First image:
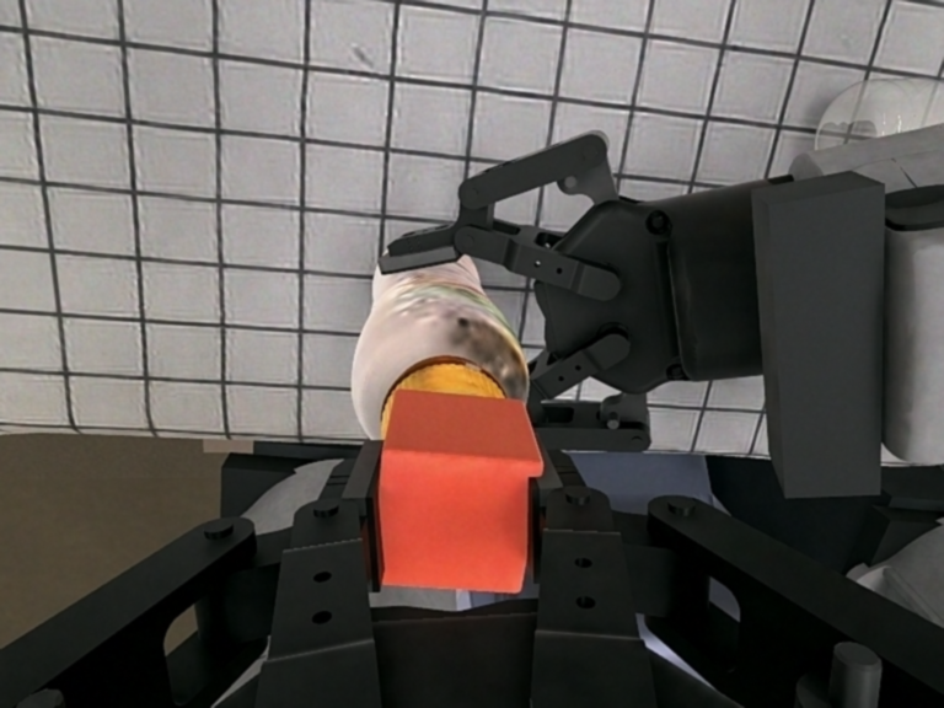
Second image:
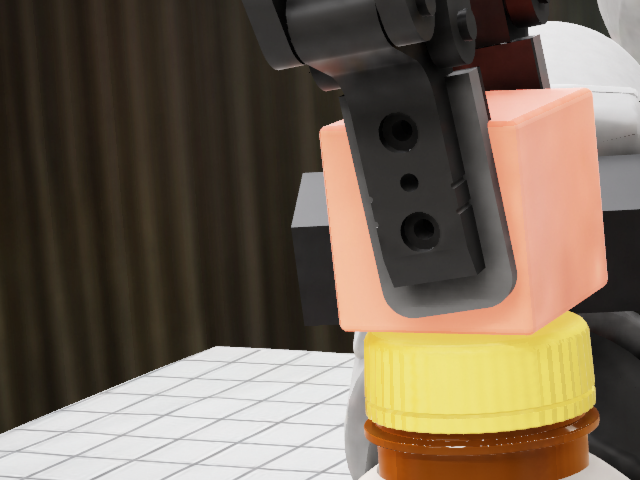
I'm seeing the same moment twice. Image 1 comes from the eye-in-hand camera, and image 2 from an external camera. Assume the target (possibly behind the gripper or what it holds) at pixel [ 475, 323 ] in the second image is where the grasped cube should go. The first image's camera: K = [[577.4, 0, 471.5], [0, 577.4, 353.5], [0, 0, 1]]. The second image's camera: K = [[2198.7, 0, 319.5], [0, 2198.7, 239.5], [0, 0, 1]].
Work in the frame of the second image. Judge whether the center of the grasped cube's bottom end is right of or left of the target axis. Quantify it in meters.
right, 0.0003 m
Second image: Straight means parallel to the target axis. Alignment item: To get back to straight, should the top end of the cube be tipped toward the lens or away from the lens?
The top end should be tipped 3° away from the lens.
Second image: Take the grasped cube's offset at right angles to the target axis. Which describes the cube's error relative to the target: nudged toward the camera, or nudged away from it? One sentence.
It's nudged away from the camera.
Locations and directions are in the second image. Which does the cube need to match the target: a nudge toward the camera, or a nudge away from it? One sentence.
It needs a nudge toward the camera.
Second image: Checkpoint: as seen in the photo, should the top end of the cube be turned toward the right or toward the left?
right
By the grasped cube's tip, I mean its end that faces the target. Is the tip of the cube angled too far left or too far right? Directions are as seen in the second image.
Too far right
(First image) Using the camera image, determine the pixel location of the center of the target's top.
[449, 446]
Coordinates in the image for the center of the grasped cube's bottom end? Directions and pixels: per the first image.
[453, 450]
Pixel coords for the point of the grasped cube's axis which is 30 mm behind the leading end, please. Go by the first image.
[455, 513]
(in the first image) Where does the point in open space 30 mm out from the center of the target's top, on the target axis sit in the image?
[458, 509]
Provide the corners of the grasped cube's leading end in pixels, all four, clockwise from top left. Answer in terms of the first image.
[394, 386], [524, 398], [506, 509], [385, 500]
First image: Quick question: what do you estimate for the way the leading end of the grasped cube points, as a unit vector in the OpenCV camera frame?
[-0.05, -0.33, 0.94]
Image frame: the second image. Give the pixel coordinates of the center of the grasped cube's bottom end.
[476, 308]
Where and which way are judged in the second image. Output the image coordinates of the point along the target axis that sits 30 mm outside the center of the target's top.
[465, 148]
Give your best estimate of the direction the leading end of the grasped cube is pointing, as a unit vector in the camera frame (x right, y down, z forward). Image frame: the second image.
[0.11, 0.98, 0.19]
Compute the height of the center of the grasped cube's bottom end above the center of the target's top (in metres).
0.0023 m
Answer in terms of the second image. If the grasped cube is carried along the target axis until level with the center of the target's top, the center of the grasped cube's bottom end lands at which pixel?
[477, 322]
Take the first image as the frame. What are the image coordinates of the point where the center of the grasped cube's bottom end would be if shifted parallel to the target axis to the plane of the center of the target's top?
[452, 446]
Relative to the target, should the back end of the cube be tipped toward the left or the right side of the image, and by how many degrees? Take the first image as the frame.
Toward the right side, 3 degrees
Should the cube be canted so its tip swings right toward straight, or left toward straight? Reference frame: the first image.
Left
